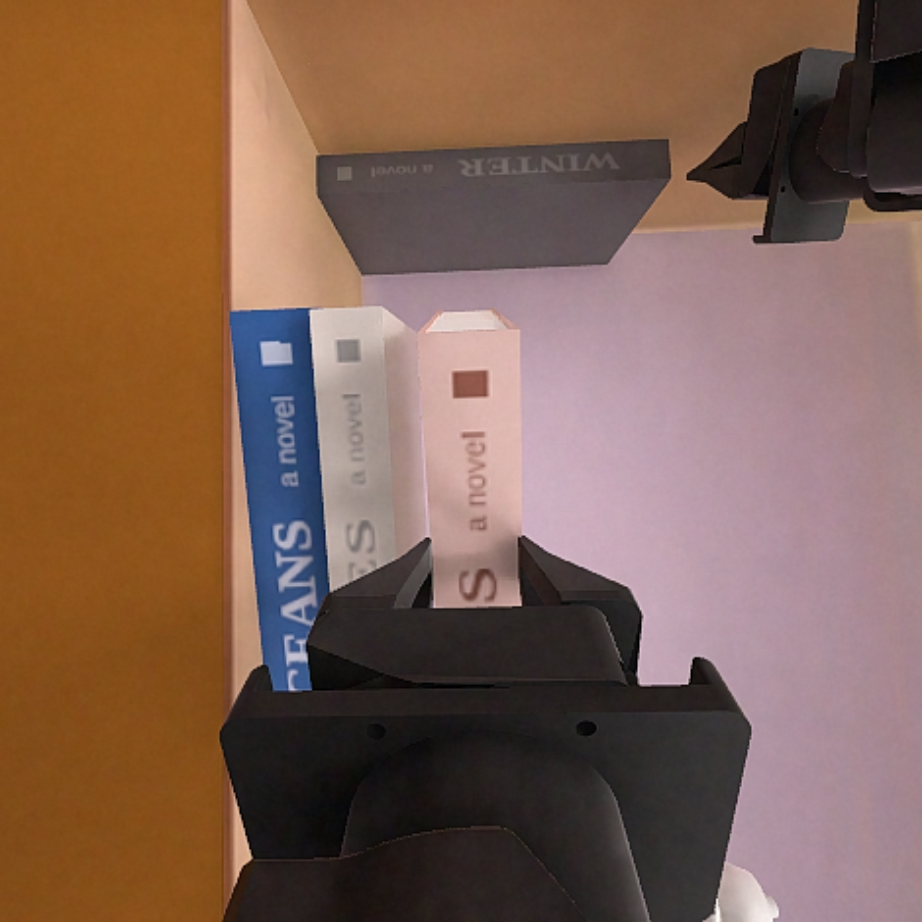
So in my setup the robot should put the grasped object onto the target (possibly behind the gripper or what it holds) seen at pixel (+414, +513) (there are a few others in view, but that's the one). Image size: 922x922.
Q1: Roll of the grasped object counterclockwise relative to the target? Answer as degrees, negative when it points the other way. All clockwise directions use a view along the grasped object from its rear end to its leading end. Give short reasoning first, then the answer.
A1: Across its leading end, its midline runs from [431, 318] to [452, 690]
Matched to the target, that would run from [433, 318] to [451, 714]
So it's rolled about 9° counterclockwise
Answer: 9
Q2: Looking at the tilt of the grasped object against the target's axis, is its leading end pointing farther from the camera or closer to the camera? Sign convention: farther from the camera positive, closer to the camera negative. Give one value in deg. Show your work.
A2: If it were straight, the grasped object would be seen about 87° from end-on
It's seen about 87° from end-on
Its rear end leans 87 - 87 = 0°
Answer: 0
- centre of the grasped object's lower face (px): [443, 525]
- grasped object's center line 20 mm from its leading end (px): [478, 524]
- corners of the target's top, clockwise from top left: [381, 305], [416, 332], [431, 620], [410, 803]
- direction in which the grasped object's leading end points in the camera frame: [-1.00, 0.04, 0.03]
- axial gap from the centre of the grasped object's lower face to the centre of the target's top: 18.8 mm
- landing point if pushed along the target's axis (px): [410, 527]
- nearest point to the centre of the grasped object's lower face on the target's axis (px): [444, 512]
